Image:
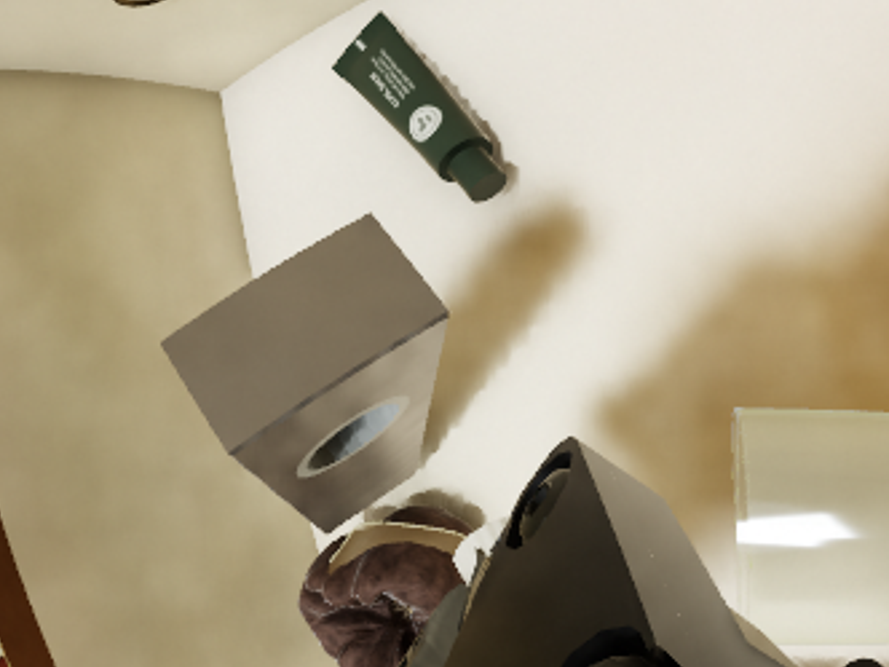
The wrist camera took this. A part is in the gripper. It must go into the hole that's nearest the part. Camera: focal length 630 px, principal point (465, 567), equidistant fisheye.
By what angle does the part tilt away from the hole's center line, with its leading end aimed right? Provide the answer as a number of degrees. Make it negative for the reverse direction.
+7
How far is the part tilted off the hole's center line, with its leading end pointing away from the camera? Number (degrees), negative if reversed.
+25
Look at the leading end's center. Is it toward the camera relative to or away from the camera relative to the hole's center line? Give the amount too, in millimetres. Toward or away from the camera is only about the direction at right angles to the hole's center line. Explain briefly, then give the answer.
Leading end at (495, 541), hole at (353, 437)
Gap along the axis ≈ 27.9 mm
Pushed straight in, it lands at (400, 407)
Its miss has a component of 2.7 px away from the camera
Scale that way ≈ 1.35 px/mm
Offset = 2.7 / 1.35 = 2.0 mm
Answer: away, 2.0 mm
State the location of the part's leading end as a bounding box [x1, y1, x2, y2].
[453, 513, 536, 568]
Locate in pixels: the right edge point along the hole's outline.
(399, 405)
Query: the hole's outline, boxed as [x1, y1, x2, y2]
[307, 403, 398, 470]
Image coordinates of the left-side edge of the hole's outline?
(308, 470)
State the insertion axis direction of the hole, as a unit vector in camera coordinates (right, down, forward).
[-0.57, -0.82, -0.04]
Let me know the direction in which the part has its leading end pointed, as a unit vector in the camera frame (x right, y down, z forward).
[-0.41, -0.82, 0.39]
